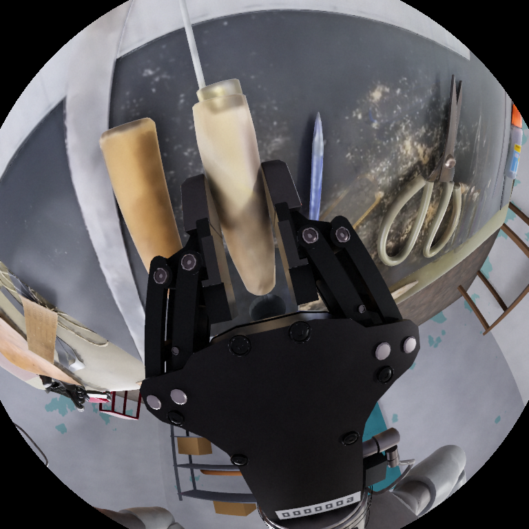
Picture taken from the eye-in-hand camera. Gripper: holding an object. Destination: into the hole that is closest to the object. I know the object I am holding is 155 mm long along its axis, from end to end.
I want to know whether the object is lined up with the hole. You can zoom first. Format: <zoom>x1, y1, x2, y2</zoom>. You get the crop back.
<zoom>150, 90, 400, 340</zoom>
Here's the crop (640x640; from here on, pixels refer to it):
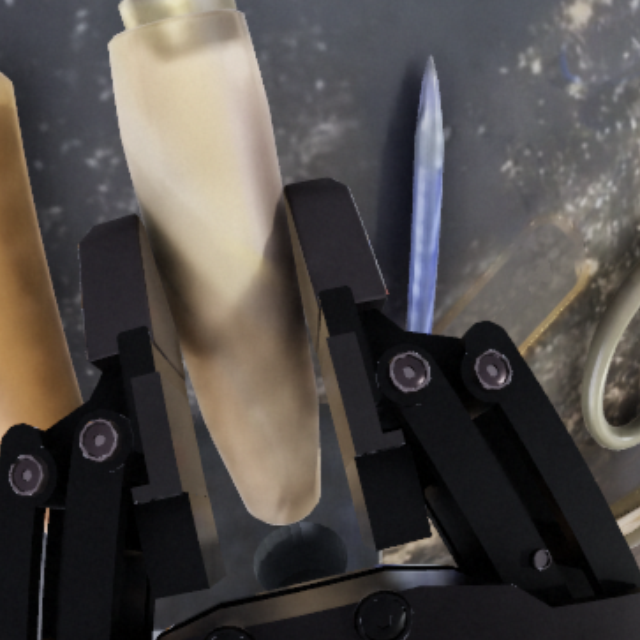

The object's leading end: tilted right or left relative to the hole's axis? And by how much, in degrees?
0°

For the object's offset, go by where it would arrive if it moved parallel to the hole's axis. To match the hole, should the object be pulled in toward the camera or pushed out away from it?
Pulled in

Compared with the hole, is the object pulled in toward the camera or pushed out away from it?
Pushed out

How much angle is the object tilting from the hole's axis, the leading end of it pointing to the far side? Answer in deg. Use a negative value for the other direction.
-1
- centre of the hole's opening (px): (300, 559)
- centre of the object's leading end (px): (284, 502)
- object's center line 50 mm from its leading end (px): (228, 286)
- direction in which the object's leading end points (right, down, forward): [0.16, 0.71, 0.69]
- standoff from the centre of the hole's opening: 19 mm
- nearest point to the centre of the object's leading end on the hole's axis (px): (287, 509)
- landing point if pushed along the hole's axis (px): (297, 552)
